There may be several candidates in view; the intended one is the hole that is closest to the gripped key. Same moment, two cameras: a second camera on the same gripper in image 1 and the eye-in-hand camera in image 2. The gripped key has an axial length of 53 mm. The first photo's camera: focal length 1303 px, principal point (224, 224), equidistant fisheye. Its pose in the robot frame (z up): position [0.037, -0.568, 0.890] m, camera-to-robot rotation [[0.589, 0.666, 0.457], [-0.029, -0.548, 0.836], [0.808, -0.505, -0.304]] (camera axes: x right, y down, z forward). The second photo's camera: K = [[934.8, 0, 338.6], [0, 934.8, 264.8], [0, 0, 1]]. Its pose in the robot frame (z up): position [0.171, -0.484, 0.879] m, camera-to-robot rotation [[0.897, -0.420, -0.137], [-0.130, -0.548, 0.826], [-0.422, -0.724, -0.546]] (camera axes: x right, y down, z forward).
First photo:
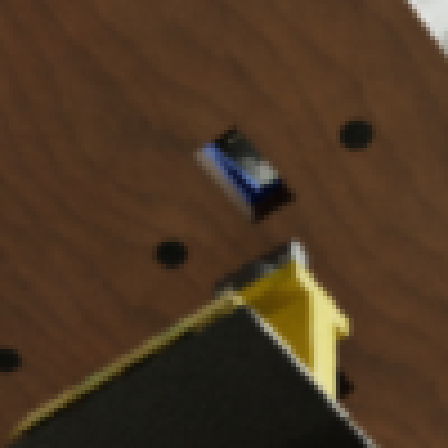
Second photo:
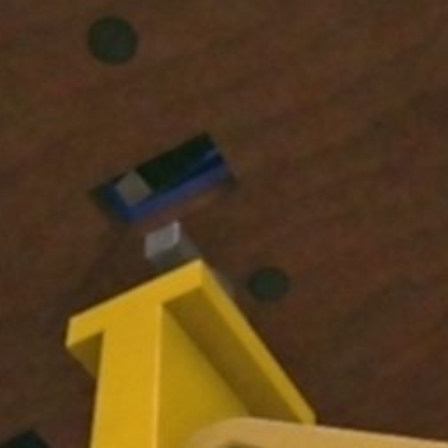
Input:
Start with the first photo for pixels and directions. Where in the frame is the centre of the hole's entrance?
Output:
(245, 176)

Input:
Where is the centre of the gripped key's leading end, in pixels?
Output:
(258, 269)

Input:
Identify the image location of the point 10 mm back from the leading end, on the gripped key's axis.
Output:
(257, 306)

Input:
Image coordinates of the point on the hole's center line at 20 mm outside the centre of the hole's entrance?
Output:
(253, 239)

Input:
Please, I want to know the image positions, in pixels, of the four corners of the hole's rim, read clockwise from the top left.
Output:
(194, 154), (236, 127), (295, 197), (254, 223)

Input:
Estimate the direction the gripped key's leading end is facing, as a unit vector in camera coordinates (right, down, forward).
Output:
[0.04, -0.55, 0.83]

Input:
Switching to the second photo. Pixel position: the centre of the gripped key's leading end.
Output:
(198, 278)

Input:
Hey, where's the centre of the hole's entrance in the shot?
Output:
(163, 189)

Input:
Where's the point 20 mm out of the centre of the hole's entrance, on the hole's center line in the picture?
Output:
(157, 271)

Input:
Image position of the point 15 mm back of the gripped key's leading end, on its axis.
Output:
(199, 370)

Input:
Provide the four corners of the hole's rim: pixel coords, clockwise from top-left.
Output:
(86, 192), (206, 132), (240, 186), (123, 243)

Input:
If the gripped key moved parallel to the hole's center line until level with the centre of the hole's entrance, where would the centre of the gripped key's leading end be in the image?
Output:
(199, 187)

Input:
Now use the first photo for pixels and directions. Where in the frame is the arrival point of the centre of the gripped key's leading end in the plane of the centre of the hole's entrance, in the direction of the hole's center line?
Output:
(249, 198)

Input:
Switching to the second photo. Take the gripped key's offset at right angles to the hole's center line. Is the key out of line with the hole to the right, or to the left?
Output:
right

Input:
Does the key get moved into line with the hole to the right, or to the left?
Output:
left

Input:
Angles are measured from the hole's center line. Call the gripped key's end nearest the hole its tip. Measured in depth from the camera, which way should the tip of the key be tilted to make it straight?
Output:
Away from the camera

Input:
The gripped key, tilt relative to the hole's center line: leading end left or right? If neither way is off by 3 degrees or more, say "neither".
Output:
neither
